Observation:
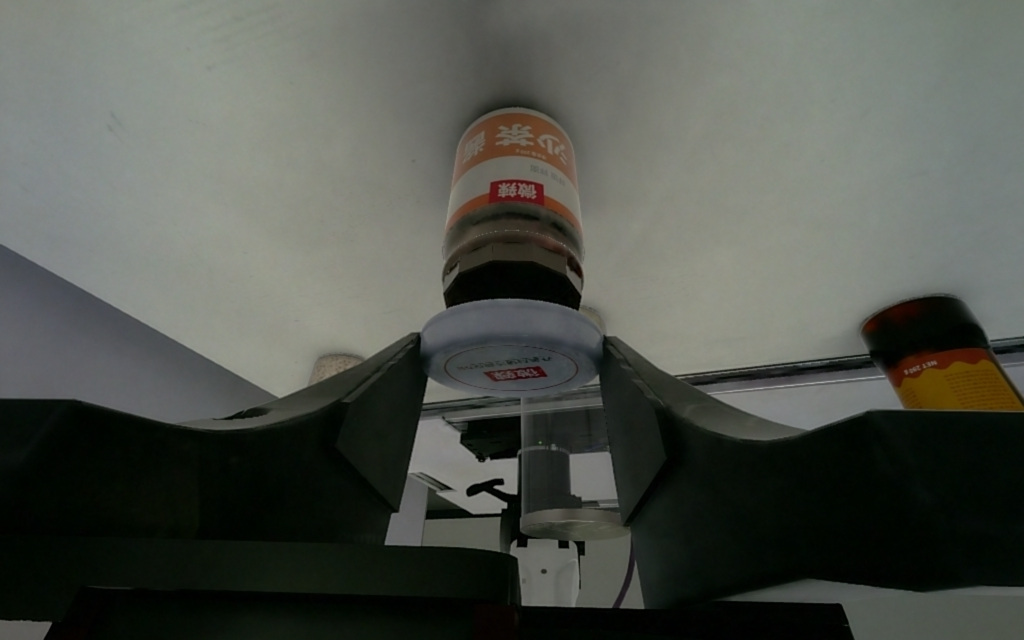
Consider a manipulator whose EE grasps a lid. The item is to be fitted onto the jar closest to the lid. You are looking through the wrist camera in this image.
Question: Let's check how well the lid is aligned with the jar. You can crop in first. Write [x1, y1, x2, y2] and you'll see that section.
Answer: [330, 80, 670, 420]
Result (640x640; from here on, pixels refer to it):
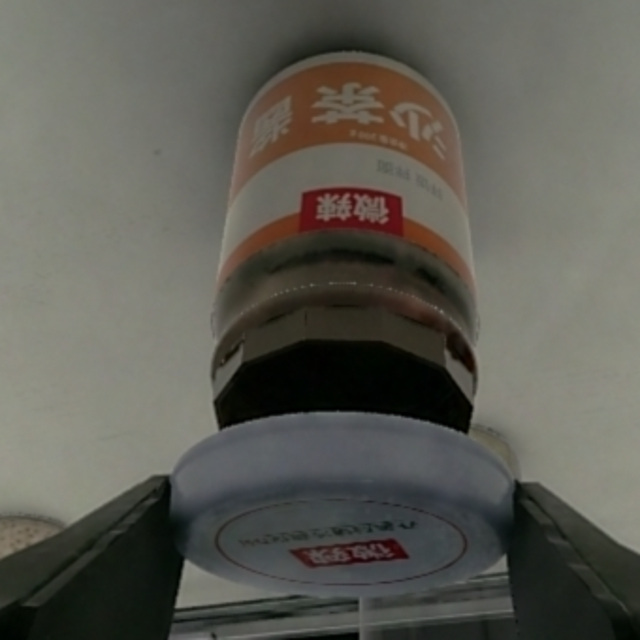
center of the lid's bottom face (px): (342, 492)
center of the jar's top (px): (342, 425)
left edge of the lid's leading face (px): (172, 489)
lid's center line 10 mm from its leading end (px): (341, 543)
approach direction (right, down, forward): [0.02, -0.83, 0.56]
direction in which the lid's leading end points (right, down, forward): [0.01, -0.90, 0.44]
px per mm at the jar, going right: 4.7
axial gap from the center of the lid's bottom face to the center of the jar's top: 24 mm
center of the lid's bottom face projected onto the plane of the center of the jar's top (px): (344, 392)
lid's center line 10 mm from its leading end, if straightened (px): (340, 540)
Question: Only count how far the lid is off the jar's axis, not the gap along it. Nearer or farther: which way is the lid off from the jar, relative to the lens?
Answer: Nearer
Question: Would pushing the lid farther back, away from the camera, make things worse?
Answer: No
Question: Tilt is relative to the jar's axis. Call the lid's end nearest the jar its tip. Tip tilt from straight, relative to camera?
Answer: 8° toward the camera.
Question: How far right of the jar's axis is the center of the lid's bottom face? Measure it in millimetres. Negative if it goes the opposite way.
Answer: 0
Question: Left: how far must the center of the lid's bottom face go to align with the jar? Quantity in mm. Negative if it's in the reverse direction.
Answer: 0
